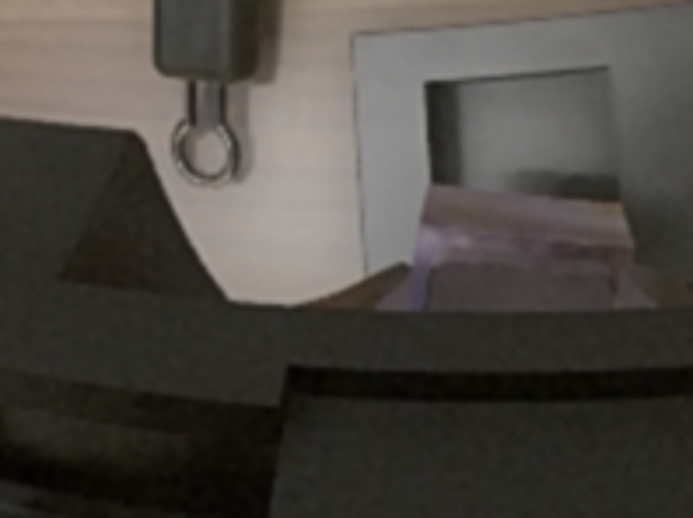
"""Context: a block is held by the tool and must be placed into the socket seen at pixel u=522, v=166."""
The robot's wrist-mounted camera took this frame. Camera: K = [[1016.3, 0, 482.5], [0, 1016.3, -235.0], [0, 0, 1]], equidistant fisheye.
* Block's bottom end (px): (512, 280)
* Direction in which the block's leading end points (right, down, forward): [0.02, 0.08, 1.00]
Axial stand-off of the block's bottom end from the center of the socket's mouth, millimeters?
Unclear from nearly end-on: probably 3 to 23 mm. A look from the side would settle it.
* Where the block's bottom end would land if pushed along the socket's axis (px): (519, 271)
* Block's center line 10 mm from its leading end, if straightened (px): (504, 289)
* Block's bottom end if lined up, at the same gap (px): (514, 168)
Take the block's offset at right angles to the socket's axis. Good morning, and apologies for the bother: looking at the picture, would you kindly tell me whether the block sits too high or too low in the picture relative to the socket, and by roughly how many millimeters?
Too low, by 19.3 mm
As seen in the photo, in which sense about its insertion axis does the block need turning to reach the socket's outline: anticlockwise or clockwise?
anticlockwise
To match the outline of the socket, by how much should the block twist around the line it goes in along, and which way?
Anticlockwise, 13°.
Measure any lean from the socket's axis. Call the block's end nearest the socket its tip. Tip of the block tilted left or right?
Left
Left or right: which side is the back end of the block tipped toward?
Right
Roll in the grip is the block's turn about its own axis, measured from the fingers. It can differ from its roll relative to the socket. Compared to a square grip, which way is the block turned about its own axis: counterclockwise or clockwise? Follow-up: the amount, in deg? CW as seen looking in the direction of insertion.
7 degrees clockwise
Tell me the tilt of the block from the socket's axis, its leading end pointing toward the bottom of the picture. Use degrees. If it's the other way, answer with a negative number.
-16
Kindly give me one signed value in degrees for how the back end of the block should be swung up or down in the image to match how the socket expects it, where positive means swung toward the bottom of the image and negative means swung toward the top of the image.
-16°
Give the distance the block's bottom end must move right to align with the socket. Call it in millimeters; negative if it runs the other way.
0.5
